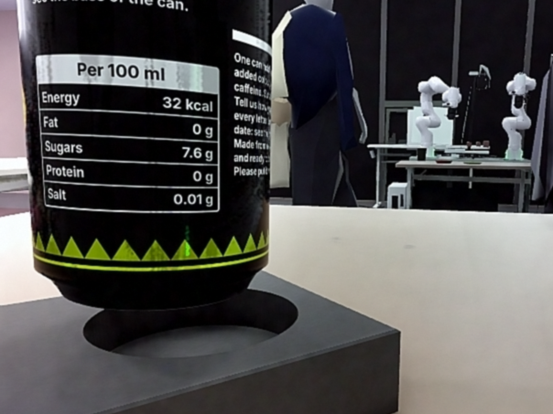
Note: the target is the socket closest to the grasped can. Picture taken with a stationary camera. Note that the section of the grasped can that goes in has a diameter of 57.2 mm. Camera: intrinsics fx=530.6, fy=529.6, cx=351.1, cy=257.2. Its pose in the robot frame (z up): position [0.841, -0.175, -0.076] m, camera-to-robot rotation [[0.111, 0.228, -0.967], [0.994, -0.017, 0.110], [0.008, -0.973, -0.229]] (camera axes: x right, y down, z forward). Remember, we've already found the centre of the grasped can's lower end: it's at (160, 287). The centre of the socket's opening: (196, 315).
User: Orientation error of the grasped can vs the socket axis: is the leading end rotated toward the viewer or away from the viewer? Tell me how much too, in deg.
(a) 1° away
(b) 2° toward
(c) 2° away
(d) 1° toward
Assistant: b
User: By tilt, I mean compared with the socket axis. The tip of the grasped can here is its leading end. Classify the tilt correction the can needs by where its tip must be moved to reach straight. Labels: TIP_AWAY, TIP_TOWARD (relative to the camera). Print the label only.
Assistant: TIP_AWAY
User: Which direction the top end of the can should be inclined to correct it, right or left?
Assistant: It should be inclined to the left.
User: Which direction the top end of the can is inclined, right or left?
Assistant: It is inclined to the right.
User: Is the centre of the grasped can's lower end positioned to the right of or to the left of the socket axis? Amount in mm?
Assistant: 9.0 mm left
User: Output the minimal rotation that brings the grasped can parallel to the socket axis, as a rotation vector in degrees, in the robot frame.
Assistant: [2, 2, 0]
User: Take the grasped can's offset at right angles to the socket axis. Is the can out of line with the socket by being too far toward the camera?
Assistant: Yes
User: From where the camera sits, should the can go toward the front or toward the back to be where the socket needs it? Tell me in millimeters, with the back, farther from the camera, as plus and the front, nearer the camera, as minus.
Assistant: +5.4 mm
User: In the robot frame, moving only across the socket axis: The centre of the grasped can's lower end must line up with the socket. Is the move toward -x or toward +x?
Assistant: -x
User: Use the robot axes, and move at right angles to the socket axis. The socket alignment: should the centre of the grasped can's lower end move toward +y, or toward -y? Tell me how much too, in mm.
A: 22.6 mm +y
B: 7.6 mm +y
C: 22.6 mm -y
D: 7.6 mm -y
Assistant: B
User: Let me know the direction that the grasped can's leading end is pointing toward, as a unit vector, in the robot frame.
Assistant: [0.04, -0.04, -1.00]
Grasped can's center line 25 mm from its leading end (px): (157, 193)
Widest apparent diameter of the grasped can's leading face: 190 px
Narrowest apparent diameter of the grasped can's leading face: 43 px
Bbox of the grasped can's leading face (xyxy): [59, 269, 249, 312]
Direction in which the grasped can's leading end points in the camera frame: [-0.04, 0.98, 0.18]
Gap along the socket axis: 10.8 mm
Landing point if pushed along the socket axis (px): (163, 325)
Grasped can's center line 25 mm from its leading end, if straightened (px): (152, 194)
